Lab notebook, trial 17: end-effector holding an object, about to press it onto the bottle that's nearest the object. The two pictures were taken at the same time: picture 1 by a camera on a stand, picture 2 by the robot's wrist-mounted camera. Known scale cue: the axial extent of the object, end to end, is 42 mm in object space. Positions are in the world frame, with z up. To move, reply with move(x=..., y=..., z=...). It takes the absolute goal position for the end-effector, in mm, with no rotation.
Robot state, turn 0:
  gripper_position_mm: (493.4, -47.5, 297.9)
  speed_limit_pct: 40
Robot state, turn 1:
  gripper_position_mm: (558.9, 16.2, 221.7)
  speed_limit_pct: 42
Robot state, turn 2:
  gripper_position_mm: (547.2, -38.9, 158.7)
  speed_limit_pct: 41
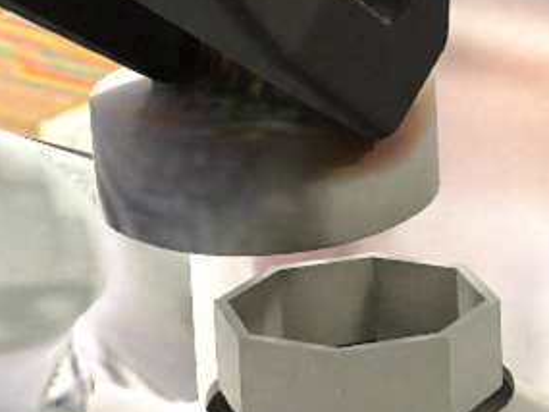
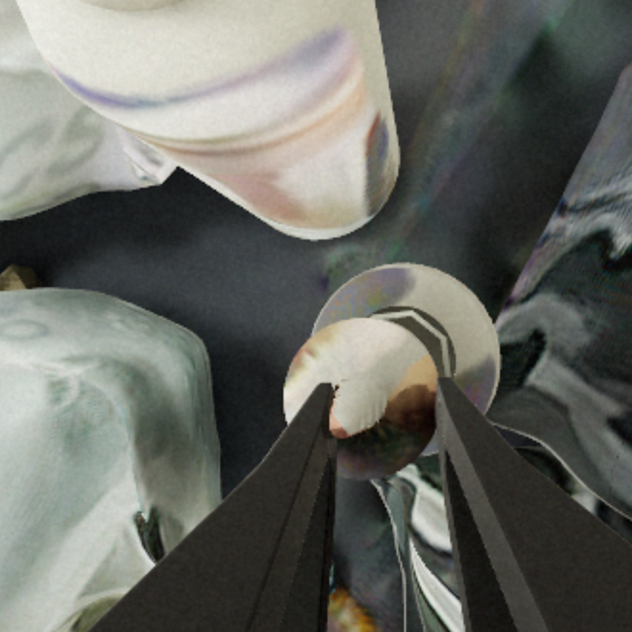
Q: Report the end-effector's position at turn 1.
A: (558.9, 16.2, 221.7)

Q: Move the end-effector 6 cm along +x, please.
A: move(x=607.2, y=-38.9, z=158.7)
